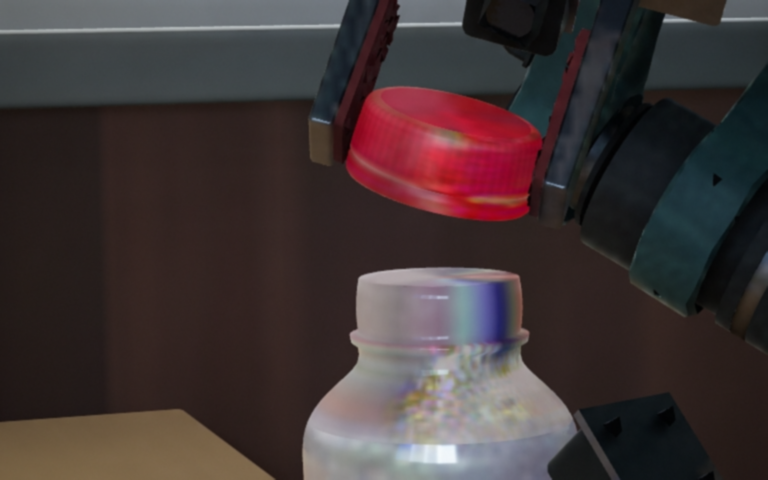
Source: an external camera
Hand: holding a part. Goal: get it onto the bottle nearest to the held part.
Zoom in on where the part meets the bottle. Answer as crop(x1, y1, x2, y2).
crop(290, 130, 580, 420)
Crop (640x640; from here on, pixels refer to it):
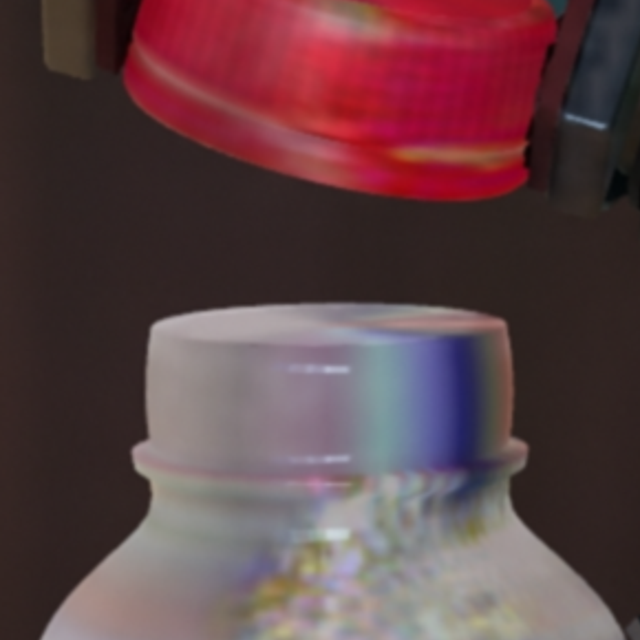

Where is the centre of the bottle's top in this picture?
x=328, y=325

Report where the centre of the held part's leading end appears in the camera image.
x=325, y=126

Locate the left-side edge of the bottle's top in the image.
x=147, y=327

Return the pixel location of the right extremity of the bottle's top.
x=509, y=323

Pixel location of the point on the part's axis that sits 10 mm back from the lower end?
x=349, y=31

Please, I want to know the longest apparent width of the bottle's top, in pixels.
360 px

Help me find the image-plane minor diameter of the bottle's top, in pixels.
45 px

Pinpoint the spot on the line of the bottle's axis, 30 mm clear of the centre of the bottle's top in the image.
x=325, y=25

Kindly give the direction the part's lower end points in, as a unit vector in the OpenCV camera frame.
[-0.22, 0.93, 0.29]

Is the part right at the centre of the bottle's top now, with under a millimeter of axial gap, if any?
no

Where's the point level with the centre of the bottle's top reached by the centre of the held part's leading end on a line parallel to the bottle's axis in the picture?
x=327, y=331

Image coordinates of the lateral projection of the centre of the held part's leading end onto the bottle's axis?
x=326, y=122

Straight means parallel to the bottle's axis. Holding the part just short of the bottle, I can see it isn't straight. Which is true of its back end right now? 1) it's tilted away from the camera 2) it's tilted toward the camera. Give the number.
2

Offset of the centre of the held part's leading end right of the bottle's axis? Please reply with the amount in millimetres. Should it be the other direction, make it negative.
-0.1
